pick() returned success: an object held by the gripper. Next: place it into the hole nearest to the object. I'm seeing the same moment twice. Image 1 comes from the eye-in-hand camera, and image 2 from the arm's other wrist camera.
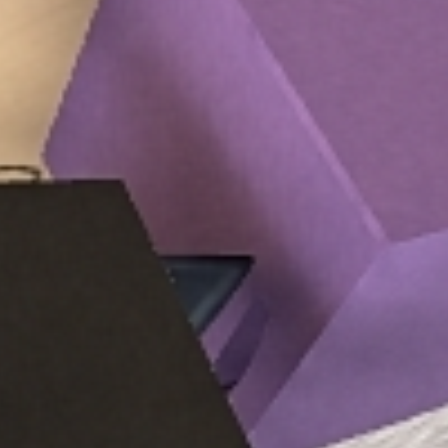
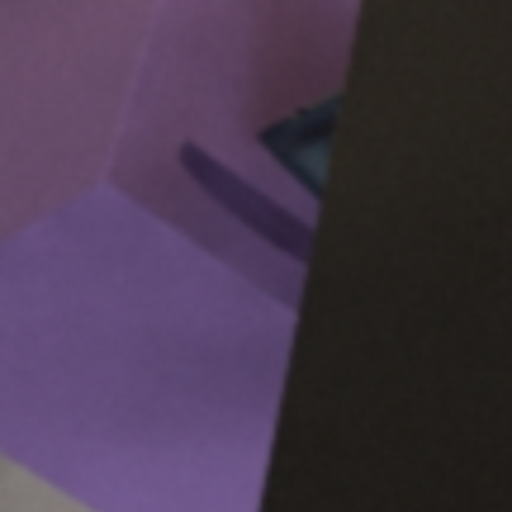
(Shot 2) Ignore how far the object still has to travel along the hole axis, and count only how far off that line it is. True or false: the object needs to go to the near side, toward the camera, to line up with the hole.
True
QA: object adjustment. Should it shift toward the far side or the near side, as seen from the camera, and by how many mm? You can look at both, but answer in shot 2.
Near side, 5.2 mm
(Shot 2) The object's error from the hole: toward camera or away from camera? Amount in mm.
Away from camera, 5.2 mm.
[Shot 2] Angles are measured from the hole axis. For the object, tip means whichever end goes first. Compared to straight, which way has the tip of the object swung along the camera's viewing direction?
Toward the camera
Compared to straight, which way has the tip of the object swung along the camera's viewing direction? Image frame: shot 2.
Toward the camera
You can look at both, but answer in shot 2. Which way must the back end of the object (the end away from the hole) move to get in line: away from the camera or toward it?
Toward it
